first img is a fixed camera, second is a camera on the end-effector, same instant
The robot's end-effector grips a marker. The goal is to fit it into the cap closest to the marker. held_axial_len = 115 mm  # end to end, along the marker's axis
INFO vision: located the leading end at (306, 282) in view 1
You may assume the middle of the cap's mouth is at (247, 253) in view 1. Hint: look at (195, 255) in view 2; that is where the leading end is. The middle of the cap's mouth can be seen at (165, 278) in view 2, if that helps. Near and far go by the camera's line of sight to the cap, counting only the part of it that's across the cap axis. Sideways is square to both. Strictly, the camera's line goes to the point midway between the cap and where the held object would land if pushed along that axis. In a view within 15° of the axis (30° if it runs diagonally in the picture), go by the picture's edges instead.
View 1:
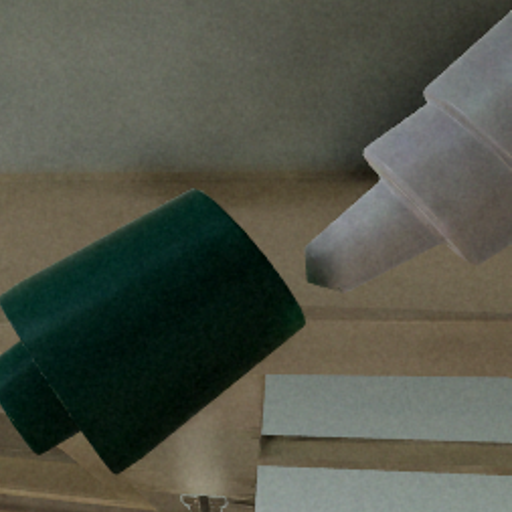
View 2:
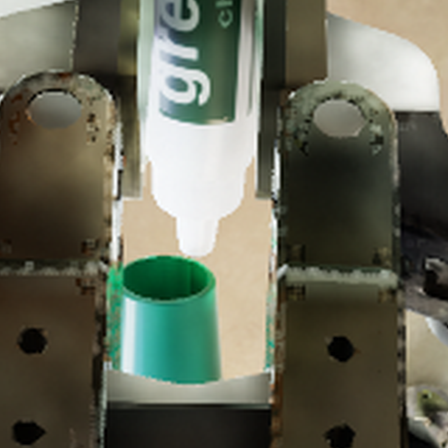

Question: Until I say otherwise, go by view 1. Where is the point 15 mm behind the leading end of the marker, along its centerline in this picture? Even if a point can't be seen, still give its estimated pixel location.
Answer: (442, 189)
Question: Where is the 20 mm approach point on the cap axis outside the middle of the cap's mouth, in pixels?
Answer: (420, 139)
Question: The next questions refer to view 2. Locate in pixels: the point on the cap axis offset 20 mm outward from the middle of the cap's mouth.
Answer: (166, 156)
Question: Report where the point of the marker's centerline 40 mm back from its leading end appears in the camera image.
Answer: (204, 29)
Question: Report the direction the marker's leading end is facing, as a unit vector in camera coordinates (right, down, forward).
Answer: [-0.11, 0.70, 0.70]
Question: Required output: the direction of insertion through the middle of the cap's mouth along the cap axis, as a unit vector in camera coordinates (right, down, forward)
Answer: [-0.07, 0.85, 0.53]
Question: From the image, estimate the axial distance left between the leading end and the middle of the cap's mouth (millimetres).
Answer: 2.9 mm
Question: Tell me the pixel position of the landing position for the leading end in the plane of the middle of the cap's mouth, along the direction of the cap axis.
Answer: (195, 272)
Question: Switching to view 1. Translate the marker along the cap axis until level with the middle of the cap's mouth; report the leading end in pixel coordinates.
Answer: (281, 298)
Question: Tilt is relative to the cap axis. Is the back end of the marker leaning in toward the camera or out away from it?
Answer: toward
